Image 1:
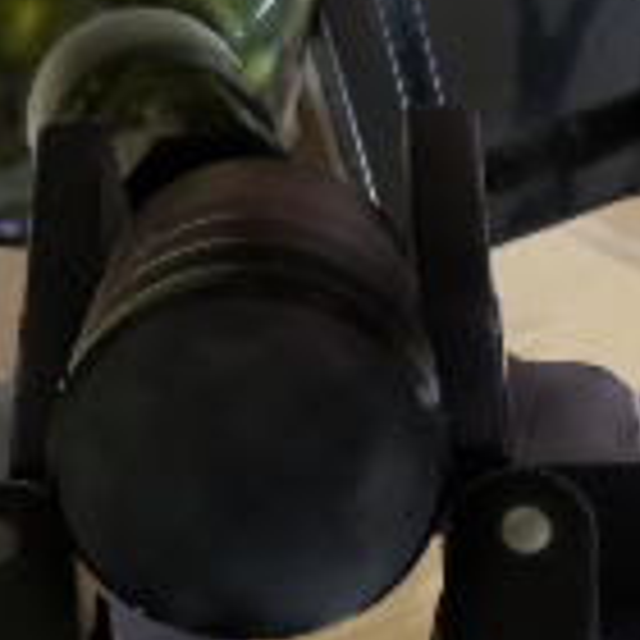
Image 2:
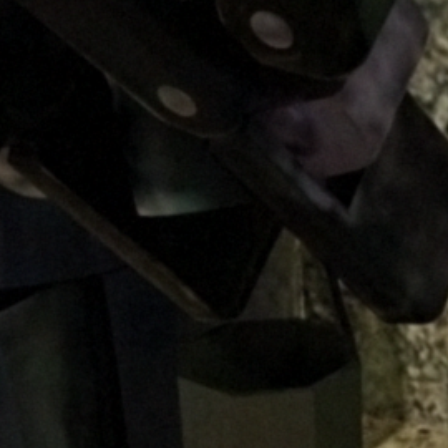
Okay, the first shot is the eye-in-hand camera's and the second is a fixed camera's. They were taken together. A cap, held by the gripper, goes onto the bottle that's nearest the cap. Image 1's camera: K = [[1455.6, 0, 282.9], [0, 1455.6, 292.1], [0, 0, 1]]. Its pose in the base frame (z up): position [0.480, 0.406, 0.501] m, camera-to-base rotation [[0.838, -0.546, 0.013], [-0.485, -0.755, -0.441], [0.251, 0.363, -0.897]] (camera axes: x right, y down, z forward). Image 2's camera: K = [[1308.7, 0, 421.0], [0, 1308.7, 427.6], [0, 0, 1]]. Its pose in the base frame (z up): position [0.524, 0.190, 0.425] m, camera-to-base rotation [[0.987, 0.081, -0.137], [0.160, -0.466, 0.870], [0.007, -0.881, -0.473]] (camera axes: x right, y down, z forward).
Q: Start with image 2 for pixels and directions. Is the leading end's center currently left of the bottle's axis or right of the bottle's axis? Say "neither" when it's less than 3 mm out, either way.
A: neither
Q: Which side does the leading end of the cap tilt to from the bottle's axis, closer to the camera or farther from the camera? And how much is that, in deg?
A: Closer, 12.1°
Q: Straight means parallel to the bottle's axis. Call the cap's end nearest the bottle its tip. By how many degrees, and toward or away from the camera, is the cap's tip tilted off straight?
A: 12.1 degrees, toward the camera.
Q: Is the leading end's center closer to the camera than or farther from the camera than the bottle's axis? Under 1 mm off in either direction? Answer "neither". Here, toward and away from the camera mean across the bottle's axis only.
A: neither
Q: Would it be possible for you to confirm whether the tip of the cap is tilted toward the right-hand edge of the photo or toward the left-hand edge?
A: It is tilted toward the right-hand edge.
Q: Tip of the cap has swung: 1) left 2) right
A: 2
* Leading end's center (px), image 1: (261, 310)
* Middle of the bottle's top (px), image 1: (212, 233)
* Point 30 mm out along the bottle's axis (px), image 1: (279, 339)
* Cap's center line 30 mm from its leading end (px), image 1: (250, 451)
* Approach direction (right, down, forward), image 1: [-0.25, -0.36, 0.90]
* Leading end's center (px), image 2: (259, 187)
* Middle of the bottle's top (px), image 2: (268, 354)
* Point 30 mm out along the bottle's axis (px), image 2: (256, 132)
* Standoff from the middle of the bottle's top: 23.0 mm
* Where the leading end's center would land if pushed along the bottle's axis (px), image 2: (268, 354)
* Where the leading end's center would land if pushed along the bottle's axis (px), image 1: (212, 233)
